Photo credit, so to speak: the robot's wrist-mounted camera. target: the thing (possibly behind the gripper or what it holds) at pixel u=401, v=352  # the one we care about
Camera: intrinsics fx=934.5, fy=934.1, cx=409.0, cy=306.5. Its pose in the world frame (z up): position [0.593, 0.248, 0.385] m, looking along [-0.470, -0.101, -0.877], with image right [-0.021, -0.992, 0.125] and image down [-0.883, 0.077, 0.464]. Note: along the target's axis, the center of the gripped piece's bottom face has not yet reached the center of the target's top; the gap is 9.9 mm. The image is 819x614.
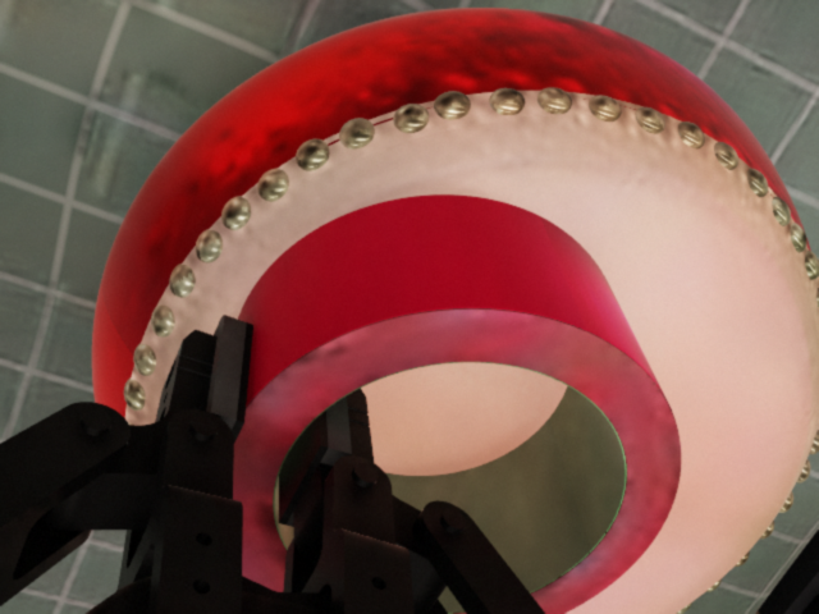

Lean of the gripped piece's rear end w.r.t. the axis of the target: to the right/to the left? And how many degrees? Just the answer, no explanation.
left, 4°
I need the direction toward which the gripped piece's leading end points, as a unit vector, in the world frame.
[0.13, -0.05, -0.99]
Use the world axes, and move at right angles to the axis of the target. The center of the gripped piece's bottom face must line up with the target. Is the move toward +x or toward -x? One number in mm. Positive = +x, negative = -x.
+0.2
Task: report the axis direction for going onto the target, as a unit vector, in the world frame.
[0.00, 0.00, -1.00]
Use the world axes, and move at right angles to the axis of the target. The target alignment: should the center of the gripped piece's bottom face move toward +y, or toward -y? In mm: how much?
+y, 6.4 mm
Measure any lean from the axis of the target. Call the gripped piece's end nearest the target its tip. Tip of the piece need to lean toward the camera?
No
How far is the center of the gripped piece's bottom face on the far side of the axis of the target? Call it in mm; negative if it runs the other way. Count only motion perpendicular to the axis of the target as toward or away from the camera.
+1.4
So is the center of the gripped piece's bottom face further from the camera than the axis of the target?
yes
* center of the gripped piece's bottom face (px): [430, 370]
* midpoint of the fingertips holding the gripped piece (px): [266, 383]
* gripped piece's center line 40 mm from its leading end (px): [448, 482]
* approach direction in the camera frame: [-0.13, -0.46, 0.88]
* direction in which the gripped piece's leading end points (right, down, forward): [-0.08, -0.57, 0.81]
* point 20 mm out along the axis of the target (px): [411, 392]
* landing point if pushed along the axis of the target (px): [425, 350]
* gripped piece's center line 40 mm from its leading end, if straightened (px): [456, 464]
